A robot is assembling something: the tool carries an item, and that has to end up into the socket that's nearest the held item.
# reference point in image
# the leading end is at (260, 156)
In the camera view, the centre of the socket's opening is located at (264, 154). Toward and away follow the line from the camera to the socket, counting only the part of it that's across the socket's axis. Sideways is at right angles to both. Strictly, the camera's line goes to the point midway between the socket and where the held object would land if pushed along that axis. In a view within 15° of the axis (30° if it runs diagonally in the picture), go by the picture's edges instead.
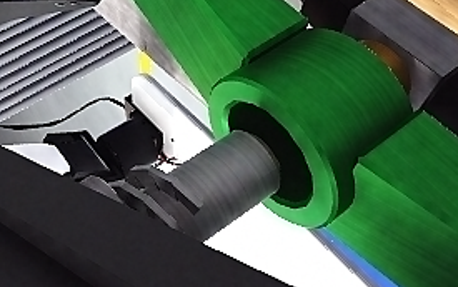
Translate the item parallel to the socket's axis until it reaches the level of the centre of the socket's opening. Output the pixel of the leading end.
(270, 149)

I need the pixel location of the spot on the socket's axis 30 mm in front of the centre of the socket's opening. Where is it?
(123, 251)

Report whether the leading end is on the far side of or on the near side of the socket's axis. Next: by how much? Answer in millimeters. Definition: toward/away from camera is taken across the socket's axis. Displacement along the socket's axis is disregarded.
Near side, 3 mm

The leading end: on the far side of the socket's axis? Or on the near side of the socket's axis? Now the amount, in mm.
Near side, 3 mm

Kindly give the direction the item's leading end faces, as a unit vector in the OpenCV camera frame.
[0.83, -0.45, 0.32]

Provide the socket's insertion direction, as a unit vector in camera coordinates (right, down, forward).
[0.82, -0.45, 0.34]

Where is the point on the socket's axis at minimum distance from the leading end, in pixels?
(253, 161)

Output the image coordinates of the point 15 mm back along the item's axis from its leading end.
(189, 203)

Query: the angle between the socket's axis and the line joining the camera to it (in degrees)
61°

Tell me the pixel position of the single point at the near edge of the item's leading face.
(274, 146)

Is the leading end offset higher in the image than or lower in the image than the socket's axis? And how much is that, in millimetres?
0 mm
